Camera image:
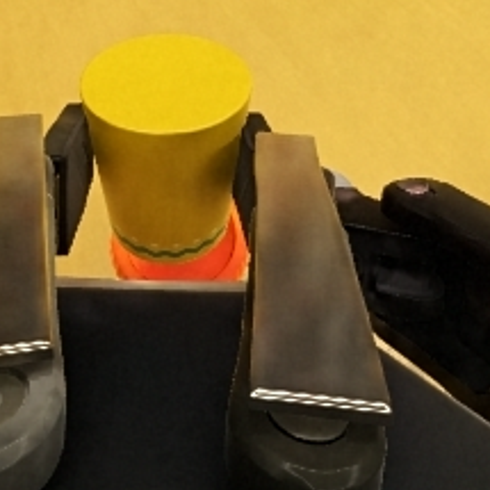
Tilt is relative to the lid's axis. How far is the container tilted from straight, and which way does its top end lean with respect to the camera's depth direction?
11 degrees, top end away from the camera
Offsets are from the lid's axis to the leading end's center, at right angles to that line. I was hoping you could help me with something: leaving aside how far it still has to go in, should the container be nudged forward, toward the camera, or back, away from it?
back
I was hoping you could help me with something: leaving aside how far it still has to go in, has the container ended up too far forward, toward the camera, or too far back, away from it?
forward
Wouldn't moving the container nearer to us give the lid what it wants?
No
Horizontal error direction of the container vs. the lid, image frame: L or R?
L
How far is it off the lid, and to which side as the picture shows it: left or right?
3 mm to the left
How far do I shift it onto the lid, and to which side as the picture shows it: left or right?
3 mm to the right
